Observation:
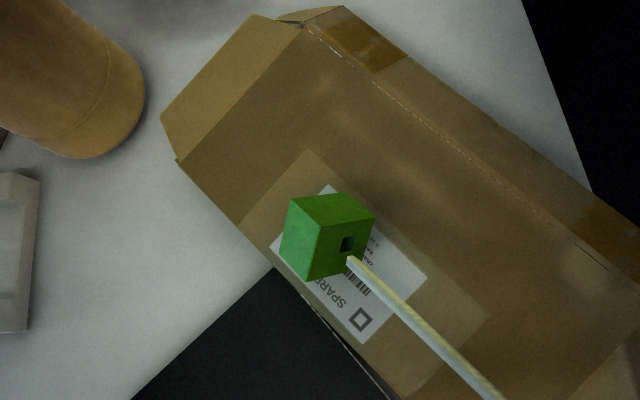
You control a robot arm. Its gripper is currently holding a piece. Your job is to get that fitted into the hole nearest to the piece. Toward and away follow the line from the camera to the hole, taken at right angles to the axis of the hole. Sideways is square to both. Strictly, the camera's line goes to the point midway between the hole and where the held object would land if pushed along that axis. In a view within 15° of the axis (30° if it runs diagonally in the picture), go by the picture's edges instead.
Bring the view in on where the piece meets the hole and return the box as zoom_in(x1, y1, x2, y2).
zoom_in(310, 210, 410, 310)
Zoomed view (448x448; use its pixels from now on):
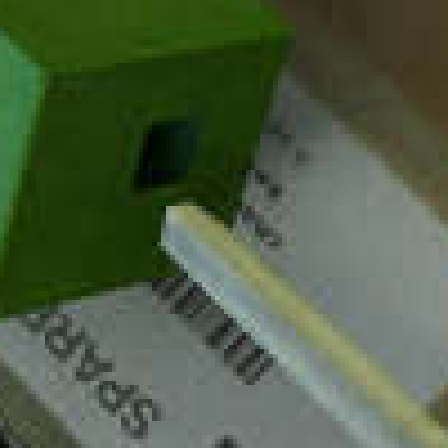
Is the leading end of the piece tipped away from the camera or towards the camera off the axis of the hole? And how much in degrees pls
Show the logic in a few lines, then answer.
Leading end at (176, 223)
30 mm back along its center line: (359, 398)
If it were straight, that would be at (375, 411)
The difference has a component of 18.0 px towards the camera
At about 5.31 px/mm, that's 18.0 / 5.31 = 3.4 mm
Its tail end leans asin(3.4 / 30) = 7° that way, so its leading end points away from the camera
Answer: Away, 7°
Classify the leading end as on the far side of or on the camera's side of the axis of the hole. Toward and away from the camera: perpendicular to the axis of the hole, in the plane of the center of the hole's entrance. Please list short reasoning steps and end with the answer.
Leading end at (176, 223), hole at (168, 152)
Gap along the axis ≈ 8.1 mm
Pushed straight in, it lands at (128, 178)
Its miss has a component of 12.0 px towards the camera
Scale that way ≈ 5.73 px/mm
Offset = 12.0 / 5.73 = 2.1 mm
Answer: Camera's side
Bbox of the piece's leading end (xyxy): [158, 200, 191, 246]
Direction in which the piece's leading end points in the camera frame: [-0.50, -0.43, 0.75]
